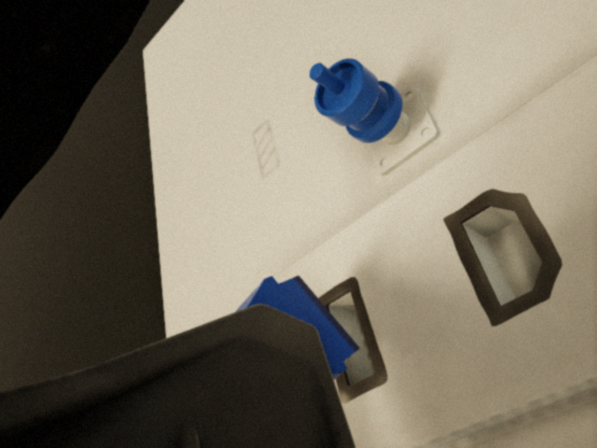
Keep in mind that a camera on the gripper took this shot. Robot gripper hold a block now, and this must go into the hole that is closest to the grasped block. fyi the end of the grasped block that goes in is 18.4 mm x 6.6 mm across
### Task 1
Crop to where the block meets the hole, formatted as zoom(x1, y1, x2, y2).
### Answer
zoom(210, 218, 440, 448)
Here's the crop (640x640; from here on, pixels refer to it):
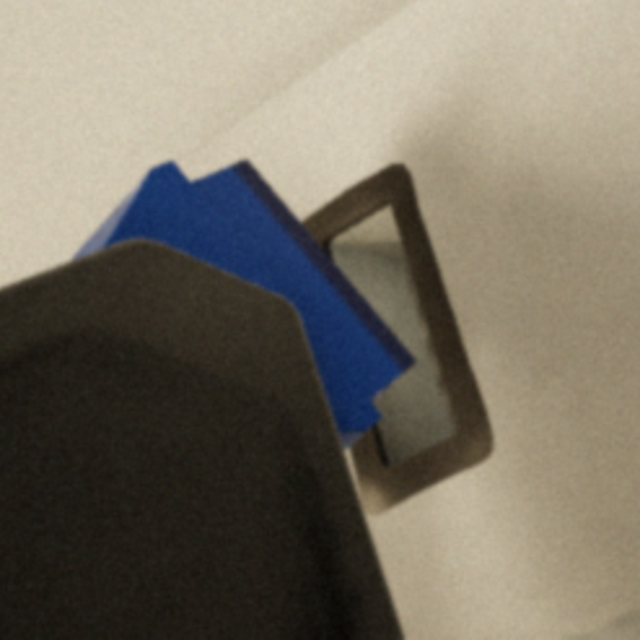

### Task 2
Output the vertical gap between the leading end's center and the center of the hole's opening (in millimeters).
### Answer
12.7 mm

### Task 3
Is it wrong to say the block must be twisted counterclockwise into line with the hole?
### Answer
Yes

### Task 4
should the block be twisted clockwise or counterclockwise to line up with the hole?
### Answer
clockwise

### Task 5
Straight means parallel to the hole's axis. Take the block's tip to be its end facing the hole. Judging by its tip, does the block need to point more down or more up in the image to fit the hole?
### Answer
down

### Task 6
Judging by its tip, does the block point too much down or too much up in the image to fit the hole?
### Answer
up

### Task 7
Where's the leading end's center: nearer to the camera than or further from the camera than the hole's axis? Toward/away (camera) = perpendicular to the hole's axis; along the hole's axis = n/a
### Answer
Nearer

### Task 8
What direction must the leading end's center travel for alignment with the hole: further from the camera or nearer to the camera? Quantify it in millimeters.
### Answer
Further, 2.0 mm

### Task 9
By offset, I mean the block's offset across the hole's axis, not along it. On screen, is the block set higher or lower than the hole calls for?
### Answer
higher

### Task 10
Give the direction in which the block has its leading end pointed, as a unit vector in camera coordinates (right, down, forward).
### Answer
[0.51, -0.13, 0.85]

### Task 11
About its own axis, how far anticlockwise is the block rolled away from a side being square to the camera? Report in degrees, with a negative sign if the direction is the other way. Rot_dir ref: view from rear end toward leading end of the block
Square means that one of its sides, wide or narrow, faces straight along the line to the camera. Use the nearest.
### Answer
11

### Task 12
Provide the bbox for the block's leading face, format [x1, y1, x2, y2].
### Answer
[195, 157, 417, 415]

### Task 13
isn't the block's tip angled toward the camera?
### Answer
no

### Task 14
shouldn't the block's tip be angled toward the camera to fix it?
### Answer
yes

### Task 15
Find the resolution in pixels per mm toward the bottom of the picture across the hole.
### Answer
13.2

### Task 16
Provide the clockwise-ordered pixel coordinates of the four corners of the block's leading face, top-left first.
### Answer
(247, 157), (417, 362), (358, 415), (195, 214)

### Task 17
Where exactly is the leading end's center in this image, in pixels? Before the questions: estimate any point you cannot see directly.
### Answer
(302, 285)

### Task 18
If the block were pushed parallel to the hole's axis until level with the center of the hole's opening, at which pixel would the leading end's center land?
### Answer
(410, 312)

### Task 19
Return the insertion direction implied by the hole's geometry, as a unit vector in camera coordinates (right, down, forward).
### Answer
[0.68, 0.29, 0.68]

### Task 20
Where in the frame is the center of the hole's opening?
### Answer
(386, 330)
